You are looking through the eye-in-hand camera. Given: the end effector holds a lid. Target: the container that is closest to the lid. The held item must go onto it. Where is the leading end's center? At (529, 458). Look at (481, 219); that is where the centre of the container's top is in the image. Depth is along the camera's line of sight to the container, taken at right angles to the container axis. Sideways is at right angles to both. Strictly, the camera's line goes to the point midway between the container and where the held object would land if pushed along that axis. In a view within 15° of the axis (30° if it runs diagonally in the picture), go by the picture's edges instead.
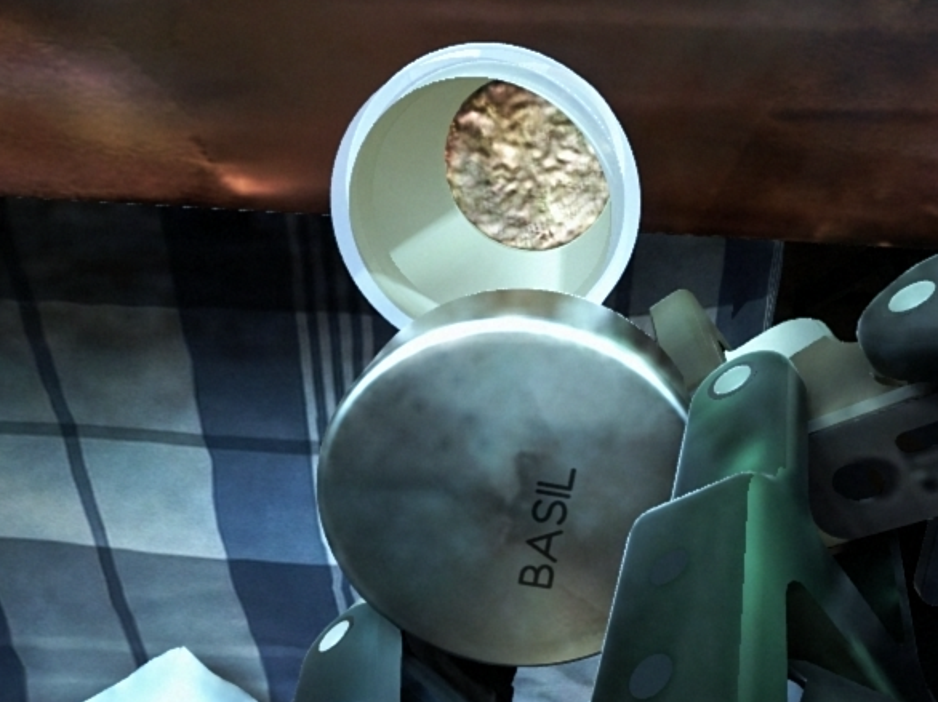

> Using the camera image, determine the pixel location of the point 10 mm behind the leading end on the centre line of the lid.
(521, 497)
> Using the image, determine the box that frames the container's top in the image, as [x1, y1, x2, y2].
[333, 56, 629, 358]
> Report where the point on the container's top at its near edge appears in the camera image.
(532, 69)
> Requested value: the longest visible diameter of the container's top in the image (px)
311 px
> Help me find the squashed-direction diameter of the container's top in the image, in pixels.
285 px
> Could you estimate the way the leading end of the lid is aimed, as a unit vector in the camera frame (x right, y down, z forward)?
[-0.03, -0.40, 0.92]
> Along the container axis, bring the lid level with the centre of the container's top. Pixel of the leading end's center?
(538, 410)
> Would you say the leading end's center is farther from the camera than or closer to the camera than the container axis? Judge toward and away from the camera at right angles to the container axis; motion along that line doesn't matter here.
farther
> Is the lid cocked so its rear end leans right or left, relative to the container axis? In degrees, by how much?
left, 0.4°
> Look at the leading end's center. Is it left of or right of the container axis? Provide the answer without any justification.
right
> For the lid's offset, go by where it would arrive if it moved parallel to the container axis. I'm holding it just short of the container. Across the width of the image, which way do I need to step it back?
To the left.
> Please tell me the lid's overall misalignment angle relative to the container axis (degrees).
0.4°
